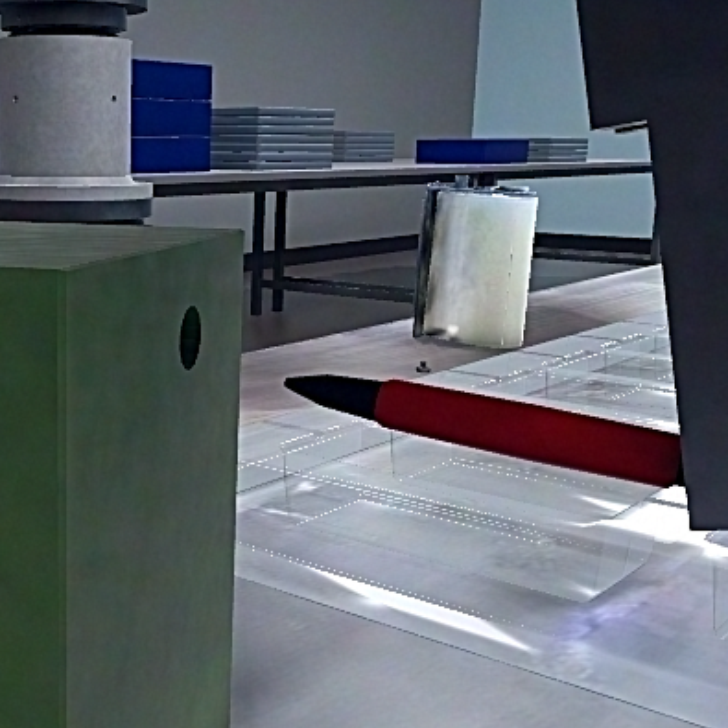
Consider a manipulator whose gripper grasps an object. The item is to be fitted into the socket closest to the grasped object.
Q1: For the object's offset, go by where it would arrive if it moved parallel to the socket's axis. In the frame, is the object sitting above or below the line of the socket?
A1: Below
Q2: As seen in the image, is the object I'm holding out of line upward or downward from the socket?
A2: downward
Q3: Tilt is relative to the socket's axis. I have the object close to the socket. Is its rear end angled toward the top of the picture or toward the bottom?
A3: Bottom
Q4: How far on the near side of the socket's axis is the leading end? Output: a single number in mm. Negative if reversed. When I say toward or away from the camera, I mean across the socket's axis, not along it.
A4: 1
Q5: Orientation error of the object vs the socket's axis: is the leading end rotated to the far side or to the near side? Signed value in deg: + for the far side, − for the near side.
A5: 6
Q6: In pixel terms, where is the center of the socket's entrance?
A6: (190, 338)
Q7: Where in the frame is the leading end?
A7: (286, 382)
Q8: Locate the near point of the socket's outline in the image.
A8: (179, 336)
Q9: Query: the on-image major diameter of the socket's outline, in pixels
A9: 64
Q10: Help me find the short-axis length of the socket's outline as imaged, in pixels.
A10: 21
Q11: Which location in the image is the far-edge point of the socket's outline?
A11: (200, 339)
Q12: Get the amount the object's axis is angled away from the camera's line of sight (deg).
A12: 71
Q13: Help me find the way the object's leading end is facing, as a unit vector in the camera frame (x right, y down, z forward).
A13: [-0.86, -0.19, 0.48]
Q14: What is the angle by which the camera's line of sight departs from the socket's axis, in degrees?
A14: 71
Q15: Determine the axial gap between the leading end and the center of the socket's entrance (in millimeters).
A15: 13
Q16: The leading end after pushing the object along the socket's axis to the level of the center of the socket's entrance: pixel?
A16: (185, 373)
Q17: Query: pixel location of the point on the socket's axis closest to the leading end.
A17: (291, 345)
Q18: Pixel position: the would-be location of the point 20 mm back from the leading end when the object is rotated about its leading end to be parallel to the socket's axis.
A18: (455, 396)
